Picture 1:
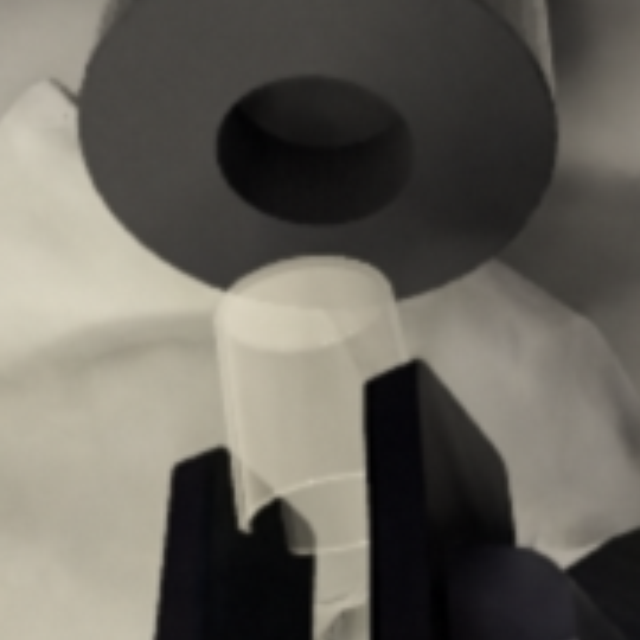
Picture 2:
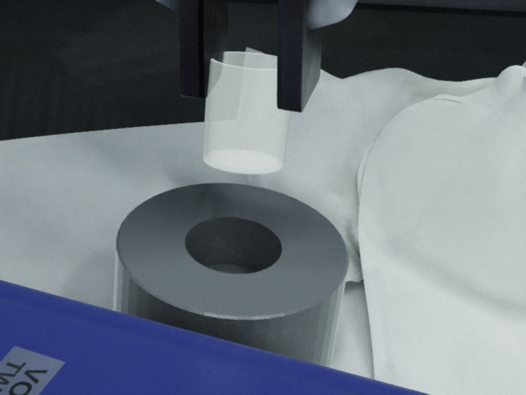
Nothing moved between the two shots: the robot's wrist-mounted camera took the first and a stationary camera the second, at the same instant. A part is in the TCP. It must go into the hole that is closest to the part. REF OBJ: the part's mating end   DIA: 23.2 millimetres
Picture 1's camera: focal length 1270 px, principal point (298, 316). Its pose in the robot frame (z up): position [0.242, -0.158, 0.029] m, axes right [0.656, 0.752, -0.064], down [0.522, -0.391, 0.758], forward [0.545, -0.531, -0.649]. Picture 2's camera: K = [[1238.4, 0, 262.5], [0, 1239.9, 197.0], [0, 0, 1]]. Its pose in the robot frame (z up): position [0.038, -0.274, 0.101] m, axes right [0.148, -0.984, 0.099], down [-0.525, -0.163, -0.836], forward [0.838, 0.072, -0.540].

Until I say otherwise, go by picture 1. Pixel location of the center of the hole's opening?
(315, 155)
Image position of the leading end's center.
(302, 302)
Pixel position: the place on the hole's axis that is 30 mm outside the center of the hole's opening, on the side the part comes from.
(301, 317)
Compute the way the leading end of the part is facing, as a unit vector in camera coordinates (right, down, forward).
[-0.15, -0.85, 0.50]
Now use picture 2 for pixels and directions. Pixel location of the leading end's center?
(242, 163)
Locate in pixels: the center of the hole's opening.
(233, 244)
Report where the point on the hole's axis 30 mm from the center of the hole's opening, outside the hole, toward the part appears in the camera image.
(243, 155)
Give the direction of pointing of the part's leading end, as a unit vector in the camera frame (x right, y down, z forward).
[-0.09, 0.95, 0.29]
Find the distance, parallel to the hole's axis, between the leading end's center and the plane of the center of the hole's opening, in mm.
27.2 mm
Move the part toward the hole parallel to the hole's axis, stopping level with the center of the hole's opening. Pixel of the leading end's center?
(234, 244)
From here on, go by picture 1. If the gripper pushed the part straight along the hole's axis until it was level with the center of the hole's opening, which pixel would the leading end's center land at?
(314, 156)
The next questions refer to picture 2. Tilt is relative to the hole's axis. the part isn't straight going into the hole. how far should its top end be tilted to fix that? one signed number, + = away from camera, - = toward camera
-16°
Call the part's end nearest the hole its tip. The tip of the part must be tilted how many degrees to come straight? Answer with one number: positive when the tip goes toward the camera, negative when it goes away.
-16°
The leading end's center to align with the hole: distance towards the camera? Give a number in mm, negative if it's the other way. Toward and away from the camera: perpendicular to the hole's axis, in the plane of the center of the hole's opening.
+0.1
